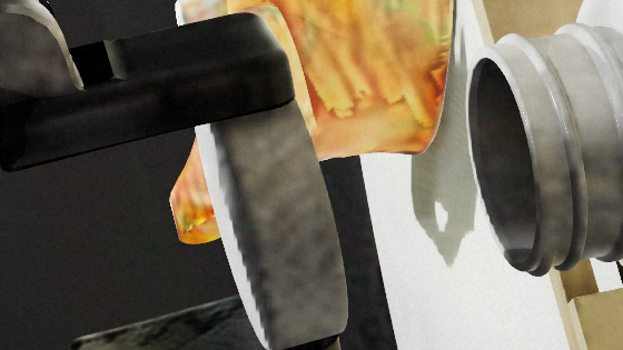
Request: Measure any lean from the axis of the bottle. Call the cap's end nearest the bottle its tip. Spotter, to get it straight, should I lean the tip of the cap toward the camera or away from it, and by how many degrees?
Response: Toward the camera, 1.9°

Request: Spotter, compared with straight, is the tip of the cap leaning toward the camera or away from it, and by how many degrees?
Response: Away from the camera, 1.9°

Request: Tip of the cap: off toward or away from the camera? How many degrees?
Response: Away, 1.9°

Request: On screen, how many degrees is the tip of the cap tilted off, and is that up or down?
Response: 3.9°, up

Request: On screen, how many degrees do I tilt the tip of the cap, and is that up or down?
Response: 3.9°, down

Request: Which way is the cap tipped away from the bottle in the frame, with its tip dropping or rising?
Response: rising

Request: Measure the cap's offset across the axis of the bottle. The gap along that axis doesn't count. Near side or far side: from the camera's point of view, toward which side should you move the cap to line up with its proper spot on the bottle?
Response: Far side

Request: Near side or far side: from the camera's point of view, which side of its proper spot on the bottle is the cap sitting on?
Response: Near side

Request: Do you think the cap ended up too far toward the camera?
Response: Yes
